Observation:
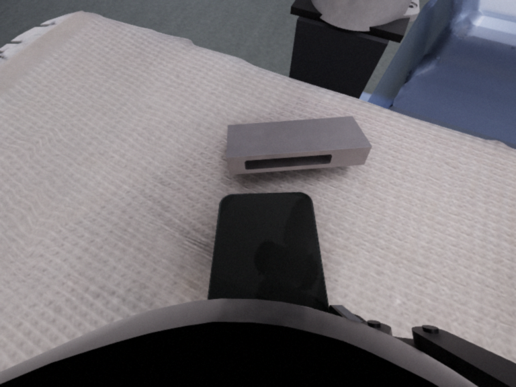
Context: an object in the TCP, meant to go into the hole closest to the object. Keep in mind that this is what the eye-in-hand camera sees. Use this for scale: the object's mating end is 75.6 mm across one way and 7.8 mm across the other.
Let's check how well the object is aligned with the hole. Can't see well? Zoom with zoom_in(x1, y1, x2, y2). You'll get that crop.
zoom_in(150, 70, 410, 330)
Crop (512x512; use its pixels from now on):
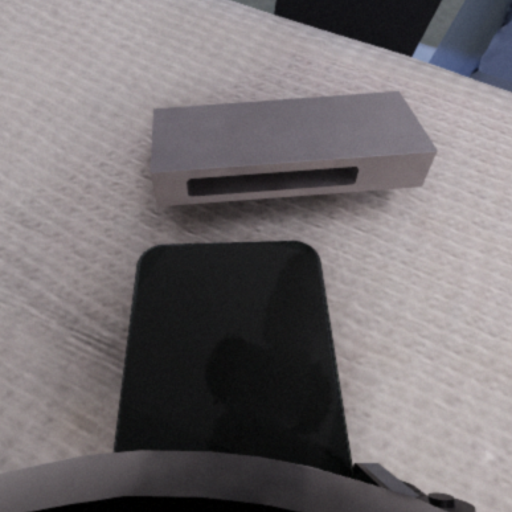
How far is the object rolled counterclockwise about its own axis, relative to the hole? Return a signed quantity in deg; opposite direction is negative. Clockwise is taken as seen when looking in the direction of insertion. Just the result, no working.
1
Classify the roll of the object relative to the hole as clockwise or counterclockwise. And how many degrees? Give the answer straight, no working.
counterclockwise, 1 deg
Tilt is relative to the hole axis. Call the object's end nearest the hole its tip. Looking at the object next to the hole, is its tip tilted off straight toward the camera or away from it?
Its tip is tilted off toward the camera.
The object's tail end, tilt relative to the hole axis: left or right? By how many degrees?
left, 5 deg
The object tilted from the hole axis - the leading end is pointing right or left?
right
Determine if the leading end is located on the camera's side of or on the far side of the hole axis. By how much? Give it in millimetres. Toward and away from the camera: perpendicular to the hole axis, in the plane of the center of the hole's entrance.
far side, 3 mm
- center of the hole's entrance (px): (272, 181)
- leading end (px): (227, 245)
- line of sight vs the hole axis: 43 deg
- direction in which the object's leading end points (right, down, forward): [0.01, -0.84, 0.55]
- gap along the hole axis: 30 mm
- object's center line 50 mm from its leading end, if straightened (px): (239, 353)
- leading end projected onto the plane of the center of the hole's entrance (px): (222, 196)
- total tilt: 8 deg
